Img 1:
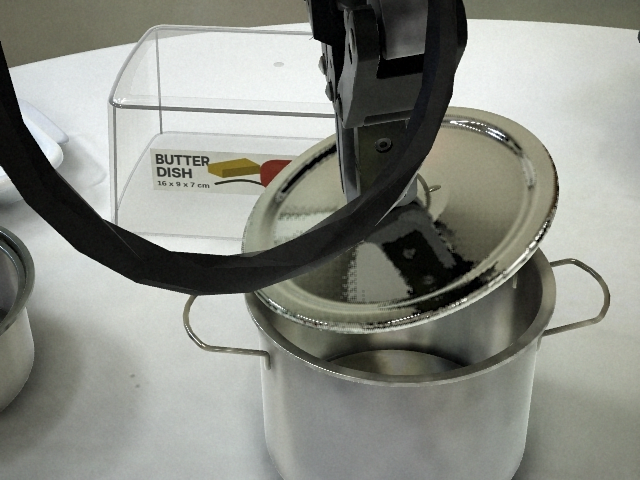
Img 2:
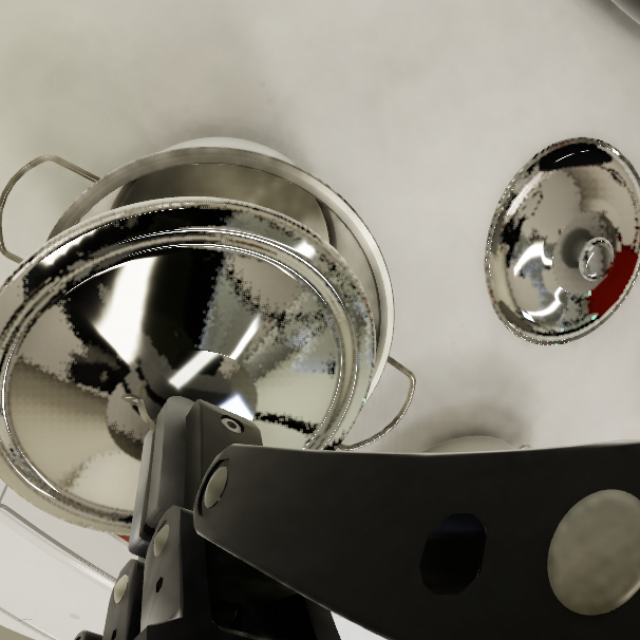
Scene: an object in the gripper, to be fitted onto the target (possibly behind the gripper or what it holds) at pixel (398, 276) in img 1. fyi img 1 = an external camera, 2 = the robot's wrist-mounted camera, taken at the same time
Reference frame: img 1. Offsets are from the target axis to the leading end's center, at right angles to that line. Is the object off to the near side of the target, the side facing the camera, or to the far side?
far

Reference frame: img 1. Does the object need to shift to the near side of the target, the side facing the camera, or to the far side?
near

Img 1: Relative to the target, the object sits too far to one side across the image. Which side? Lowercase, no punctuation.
left

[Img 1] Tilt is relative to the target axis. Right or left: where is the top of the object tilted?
left

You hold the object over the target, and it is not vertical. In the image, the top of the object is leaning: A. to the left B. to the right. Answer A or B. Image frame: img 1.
A

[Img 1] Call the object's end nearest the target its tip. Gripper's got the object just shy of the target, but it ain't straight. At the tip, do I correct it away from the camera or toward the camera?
Toward

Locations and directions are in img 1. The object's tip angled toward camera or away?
away
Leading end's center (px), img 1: [395, 211]
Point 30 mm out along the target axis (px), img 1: [400, 196]
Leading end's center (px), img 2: [180, 403]
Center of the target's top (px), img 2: [209, 337]
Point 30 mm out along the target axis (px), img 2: [201, 403]
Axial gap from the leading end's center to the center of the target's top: 17.2 mm
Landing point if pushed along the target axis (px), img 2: [187, 366]
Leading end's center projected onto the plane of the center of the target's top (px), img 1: [394, 256]

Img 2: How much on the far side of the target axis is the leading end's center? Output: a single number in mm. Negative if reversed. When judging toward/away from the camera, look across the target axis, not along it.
+9.8

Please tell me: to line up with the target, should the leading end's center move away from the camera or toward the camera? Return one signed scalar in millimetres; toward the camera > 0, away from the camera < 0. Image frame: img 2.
+9.8
